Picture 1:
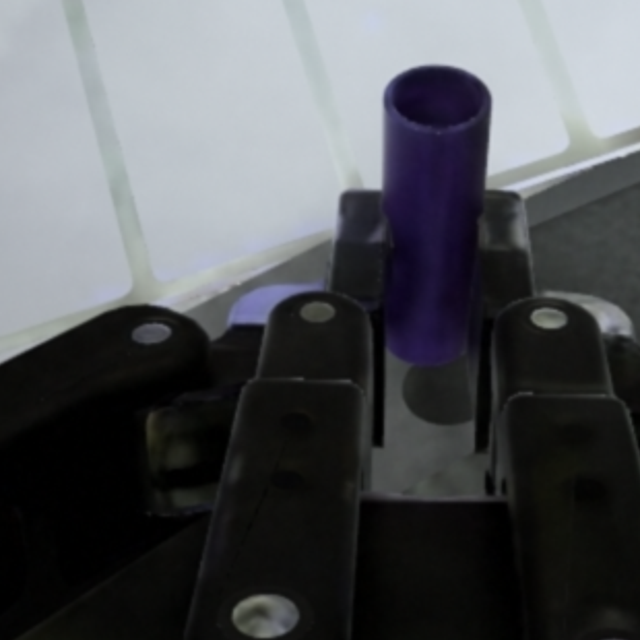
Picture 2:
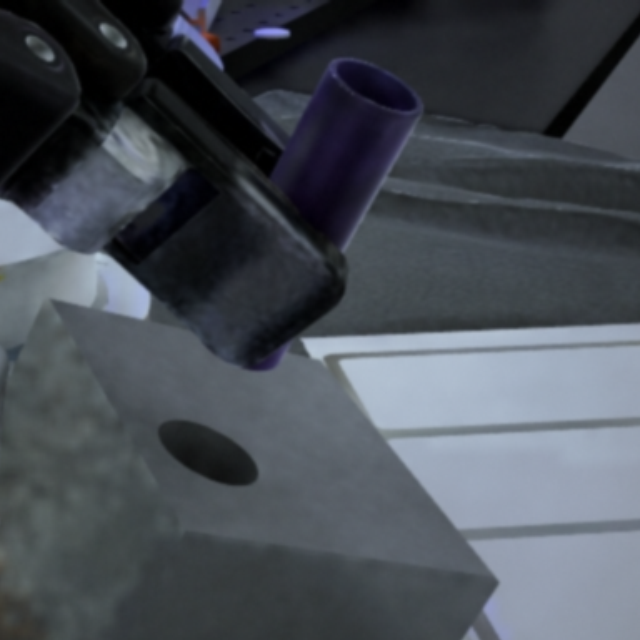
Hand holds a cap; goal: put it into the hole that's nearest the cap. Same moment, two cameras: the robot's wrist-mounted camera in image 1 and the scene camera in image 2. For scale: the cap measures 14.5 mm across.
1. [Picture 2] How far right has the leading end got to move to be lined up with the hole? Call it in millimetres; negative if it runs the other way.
4.0
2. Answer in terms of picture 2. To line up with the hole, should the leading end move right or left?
right
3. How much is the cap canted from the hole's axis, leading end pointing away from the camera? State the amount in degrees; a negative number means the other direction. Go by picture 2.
10
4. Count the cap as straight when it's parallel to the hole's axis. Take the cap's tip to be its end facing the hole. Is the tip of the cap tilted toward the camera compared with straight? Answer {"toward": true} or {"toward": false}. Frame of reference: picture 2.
{"toward": false}
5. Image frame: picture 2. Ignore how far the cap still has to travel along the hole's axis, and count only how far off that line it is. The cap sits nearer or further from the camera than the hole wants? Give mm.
Further, 1.2 mm.
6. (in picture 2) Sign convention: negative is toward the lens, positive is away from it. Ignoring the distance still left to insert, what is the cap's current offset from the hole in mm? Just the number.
1.2
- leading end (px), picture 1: (426, 331)
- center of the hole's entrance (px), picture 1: (452, 384)
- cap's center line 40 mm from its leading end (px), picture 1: (435, 128)
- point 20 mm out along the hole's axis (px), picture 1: (435, 304)
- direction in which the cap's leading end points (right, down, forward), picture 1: [-0.03, 0.64, 0.76]
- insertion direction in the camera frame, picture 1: [0.14, 0.64, 0.76]
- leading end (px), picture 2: (237, 340)
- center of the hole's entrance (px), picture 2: (208, 452)
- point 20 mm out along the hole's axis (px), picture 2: (265, 345)
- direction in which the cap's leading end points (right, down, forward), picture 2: [-0.37, 0.73, 0.57]
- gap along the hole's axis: 18.1 mm
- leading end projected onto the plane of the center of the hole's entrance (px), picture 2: (187, 437)
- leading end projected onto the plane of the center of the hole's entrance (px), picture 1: (442, 403)
